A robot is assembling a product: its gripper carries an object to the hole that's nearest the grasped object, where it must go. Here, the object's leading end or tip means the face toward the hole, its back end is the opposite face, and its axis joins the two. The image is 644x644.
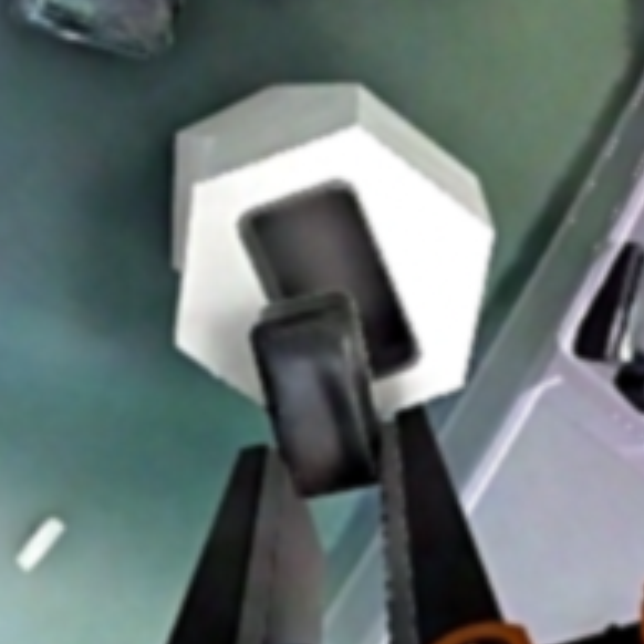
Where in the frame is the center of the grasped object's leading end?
[323, 382]

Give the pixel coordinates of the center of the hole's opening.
[330, 292]

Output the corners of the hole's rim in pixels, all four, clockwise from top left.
[238, 222], [348, 182], [420, 358], [314, 394]

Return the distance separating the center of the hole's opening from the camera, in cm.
16.9 cm

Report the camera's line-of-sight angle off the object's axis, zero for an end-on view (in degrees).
17

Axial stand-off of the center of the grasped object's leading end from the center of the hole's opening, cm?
0.3 cm

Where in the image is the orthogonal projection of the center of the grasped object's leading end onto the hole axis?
[330, 299]

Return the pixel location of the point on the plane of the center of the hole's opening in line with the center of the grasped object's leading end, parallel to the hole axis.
[323, 373]

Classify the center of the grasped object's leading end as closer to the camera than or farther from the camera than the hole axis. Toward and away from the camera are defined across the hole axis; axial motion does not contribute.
Farther

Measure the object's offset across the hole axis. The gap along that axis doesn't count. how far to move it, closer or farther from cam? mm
closer, 13 mm

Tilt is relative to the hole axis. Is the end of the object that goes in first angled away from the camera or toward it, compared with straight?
away

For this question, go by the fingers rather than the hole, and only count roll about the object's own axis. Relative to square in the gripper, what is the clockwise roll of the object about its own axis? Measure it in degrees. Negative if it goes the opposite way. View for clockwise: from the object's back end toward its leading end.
2

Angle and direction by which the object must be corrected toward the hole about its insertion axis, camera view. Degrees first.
8° counterclockwise

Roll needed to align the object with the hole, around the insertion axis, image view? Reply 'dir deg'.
ccw 8
